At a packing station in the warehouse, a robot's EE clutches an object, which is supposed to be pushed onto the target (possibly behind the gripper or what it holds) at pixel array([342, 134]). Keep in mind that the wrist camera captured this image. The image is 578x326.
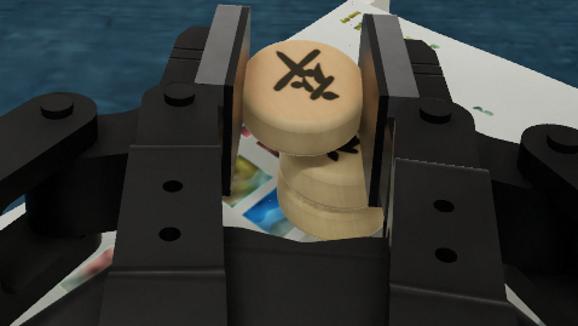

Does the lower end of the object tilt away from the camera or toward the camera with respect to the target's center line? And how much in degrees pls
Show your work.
If it were straight, the object would be seen about 50° from end-on
It's seen about 44° from end-on
Its top leans 50 - 44 = 6° toward the camera, so its lower end points away from the camera
So: away, 6 deg

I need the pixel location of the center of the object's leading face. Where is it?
(300, 112)

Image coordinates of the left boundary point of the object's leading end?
(240, 105)

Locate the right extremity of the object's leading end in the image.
(362, 119)

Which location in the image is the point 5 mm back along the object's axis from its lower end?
(302, 95)

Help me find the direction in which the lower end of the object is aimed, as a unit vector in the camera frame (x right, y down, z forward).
[-0.01, 0.79, 0.61]

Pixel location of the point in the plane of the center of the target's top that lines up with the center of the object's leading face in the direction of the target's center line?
(299, 129)
